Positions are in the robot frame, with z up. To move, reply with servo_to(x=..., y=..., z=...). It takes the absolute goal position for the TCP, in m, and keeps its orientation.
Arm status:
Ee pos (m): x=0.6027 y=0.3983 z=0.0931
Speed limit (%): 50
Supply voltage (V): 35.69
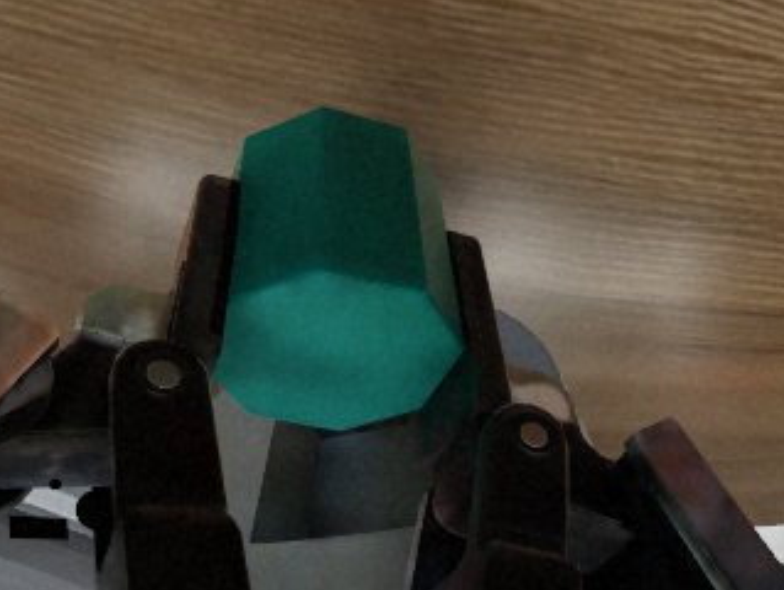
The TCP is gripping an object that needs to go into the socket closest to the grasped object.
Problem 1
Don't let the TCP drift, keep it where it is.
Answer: servo_to(x=0.6027, y=0.3983, z=0.0931)
